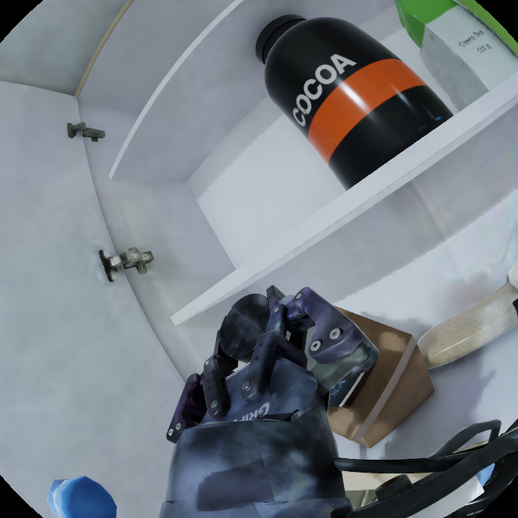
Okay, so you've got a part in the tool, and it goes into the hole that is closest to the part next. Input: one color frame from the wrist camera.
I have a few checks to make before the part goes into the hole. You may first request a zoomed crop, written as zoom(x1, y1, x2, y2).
zoom(180, 240, 420, 480)
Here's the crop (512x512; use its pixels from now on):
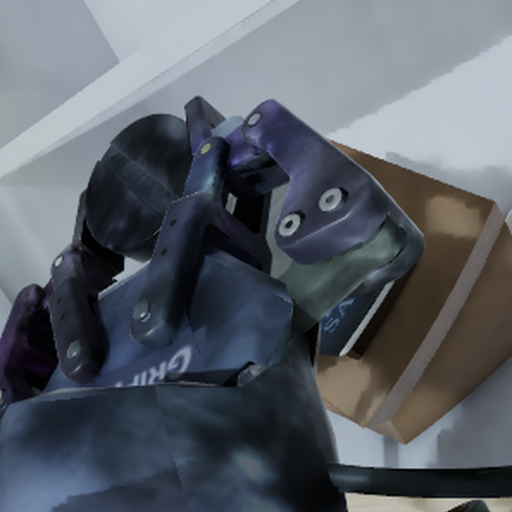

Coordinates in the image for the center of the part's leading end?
x=333, y=277

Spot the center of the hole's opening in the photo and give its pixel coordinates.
x=343, y=280

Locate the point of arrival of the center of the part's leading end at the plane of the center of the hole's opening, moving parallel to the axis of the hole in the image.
x=337, y=279

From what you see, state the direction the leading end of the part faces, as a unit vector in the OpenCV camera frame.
[0.65, 0.56, 0.52]

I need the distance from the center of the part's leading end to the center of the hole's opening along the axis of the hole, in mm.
5.8 mm

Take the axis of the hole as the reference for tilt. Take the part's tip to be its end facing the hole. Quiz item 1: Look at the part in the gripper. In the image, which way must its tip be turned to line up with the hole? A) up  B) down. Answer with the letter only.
A

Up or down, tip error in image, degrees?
Down 3°

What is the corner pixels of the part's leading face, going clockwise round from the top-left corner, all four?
x=321, y=204, x=413, y=251, x=344, y=359, x=260, y=297

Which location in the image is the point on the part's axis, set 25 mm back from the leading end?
x=315, y=269

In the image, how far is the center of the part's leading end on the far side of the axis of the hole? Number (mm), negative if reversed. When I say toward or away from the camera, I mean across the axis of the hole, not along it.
+4.3

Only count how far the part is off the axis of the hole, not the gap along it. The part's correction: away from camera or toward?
Toward the camera.
